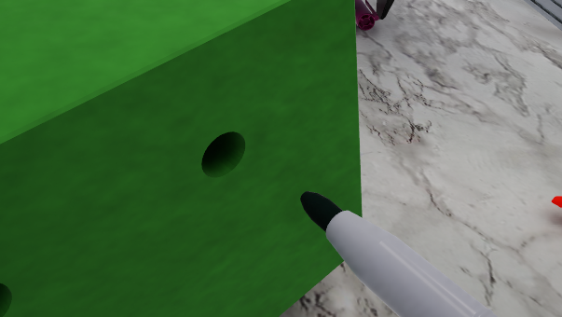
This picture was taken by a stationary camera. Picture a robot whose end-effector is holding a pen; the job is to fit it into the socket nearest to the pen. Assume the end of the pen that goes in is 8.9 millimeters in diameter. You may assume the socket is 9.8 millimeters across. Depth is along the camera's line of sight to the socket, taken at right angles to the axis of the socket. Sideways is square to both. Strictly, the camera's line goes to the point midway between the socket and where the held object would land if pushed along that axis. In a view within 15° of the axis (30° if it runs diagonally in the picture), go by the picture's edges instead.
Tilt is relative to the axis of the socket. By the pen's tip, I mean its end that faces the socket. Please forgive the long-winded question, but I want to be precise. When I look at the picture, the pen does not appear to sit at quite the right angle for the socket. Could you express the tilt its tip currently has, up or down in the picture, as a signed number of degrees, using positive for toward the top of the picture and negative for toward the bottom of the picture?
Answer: +2°

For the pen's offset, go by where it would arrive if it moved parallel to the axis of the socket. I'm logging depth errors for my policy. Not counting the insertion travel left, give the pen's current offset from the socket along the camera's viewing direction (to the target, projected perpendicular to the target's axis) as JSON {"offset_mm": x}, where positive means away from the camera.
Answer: {"offset_mm": -2.6}

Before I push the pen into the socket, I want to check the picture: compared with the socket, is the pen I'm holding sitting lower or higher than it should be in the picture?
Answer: higher
